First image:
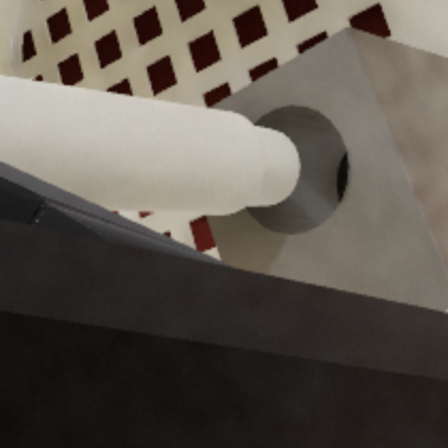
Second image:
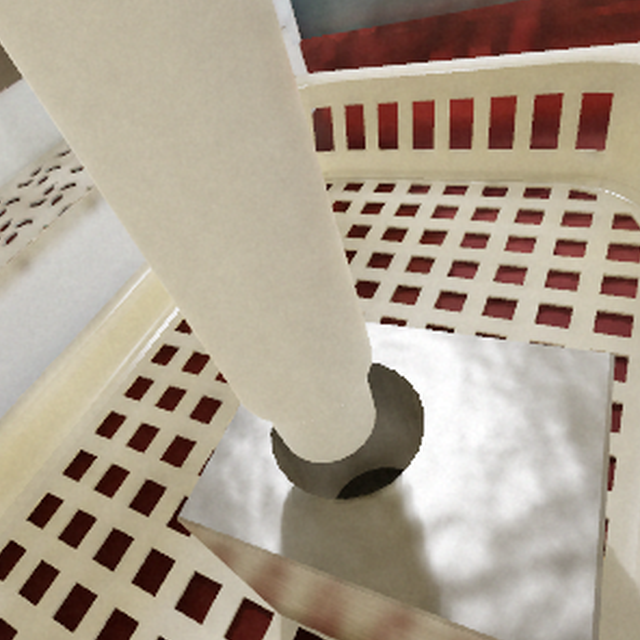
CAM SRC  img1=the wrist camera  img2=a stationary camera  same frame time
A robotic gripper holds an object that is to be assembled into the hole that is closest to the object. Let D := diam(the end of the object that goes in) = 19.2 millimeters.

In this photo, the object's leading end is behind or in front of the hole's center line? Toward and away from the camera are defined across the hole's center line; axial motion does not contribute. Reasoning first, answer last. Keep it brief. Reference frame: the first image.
The first image: leading end at (266, 167), hole at (290, 169)
The second image: leading end at (327, 417), hole at (345, 422)
Let g be the gap along the axis, d the offset away from the first image's camera, and s the offset downward in the first image
s ≈ 0.2 mm
In the first image it looks 4.5 mm out along the axis: 0.53 g + 0.85 d = 4.5
In the second image it looks 1.7 mm out along the axis: 0.56 g - 0.27 d - 0.78 s = 1.7
Solving: g = 4.5 mm, d = 2.5 mm
Answer: behind
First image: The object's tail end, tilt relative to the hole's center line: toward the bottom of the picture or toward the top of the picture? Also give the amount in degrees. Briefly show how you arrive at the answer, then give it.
Leading end at (266, 167)
50 mm back along its center line: (93, 150)
If it were straight, that would be at (97, 145)
The difference has a component of 5.0 px toward the bottom of the picture
At about 6.13 px/mm, that's 5.0 / 6.13 = 0.8 mm
Its tail end leans asin(0.8 / 50) = 1° that way, so its leading end points toward the top of the picture
Answer: 1° down
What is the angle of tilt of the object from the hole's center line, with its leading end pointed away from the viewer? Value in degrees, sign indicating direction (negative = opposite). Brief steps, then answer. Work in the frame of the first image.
If it were straight, the object would be seen about 33° from end-on
It's seen about 34° from end-on
Its tail end leans 34 - 33 = 1° away from the viewer, so its leading end points toward the viewer
Answer: -1
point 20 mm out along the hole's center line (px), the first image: (231, 161)
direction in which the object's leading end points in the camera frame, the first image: [0.70, 0.09, 0.71]
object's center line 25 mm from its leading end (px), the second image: (276, 307)
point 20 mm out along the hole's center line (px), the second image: (312, 342)
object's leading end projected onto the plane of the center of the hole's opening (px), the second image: (334, 432)
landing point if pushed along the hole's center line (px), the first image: (279, 169)
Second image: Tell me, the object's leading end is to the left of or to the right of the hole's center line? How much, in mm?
2.3 mm left
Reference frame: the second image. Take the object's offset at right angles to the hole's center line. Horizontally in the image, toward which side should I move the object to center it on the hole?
The right.
